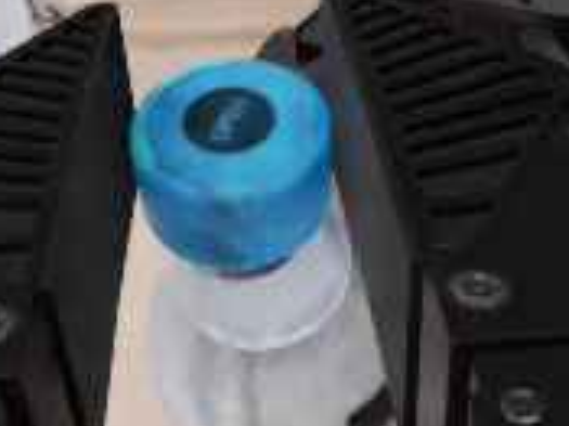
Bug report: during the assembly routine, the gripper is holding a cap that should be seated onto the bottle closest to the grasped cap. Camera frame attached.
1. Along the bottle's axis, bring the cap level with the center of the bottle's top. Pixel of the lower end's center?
(246, 218)

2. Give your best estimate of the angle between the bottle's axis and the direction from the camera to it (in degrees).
32 deg

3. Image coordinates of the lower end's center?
(236, 193)

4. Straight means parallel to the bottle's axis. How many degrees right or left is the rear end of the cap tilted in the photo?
11° right.

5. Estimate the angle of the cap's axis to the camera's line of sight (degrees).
41 deg

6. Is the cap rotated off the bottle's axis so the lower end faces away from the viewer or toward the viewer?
toward

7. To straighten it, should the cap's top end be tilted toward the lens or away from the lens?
Toward the lens, 6 degrees.

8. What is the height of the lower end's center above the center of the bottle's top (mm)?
8.4 mm

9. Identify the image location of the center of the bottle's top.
(243, 222)

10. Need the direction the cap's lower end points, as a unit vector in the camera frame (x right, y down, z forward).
[0.09, 0.65, 0.76]

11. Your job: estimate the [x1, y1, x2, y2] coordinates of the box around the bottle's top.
[173, 161, 316, 289]

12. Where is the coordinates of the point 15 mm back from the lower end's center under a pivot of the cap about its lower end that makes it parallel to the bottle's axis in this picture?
(215, 141)

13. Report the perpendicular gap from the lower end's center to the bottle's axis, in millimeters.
0.9 mm
